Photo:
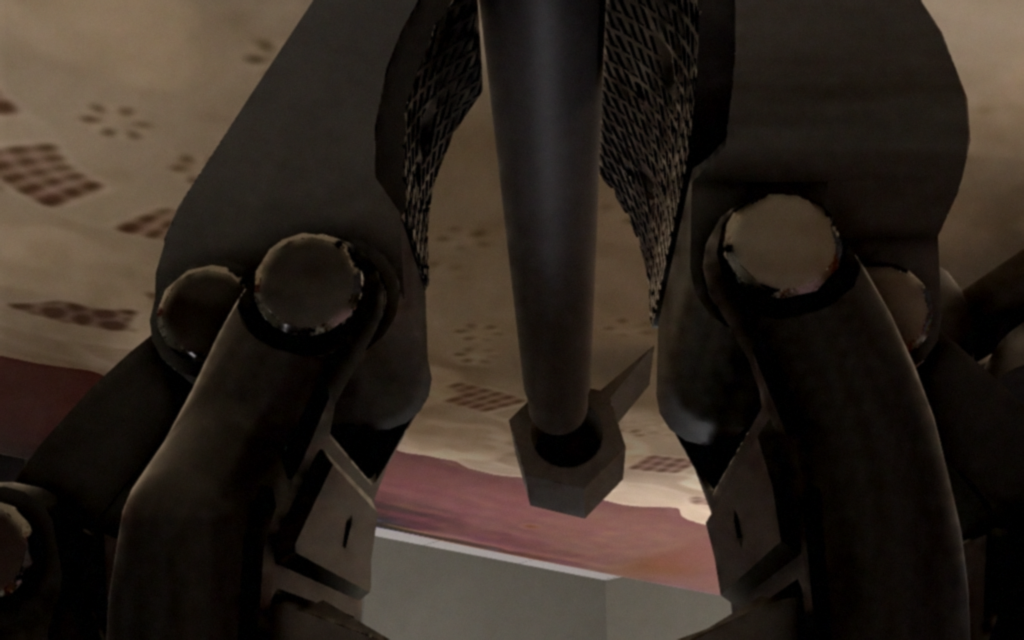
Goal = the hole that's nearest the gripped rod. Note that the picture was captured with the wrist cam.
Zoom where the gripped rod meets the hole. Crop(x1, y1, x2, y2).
crop(500, 280, 730, 510)
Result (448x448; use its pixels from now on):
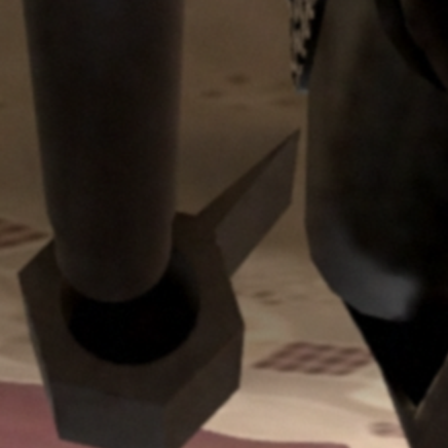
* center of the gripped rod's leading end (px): (112, 248)
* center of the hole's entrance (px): (130, 297)
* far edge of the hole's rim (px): (125, 230)
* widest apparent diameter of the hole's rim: 140 px
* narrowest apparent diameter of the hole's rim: 133 px
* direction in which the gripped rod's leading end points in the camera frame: [0.05, 0.38, 0.92]
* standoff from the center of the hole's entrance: 10 mm
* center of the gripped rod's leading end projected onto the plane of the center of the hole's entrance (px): (115, 276)
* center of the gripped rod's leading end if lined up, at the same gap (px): (128, 270)

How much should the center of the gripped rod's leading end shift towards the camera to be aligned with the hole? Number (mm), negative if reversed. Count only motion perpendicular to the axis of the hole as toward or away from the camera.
+3

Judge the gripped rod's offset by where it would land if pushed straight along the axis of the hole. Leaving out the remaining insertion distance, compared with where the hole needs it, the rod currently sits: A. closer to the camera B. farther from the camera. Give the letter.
B

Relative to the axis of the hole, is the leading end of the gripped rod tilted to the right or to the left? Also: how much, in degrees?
1° left

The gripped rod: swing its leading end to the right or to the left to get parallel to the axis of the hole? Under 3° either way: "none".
none

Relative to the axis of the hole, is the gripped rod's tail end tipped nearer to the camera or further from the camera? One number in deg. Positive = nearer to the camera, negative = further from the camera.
+1
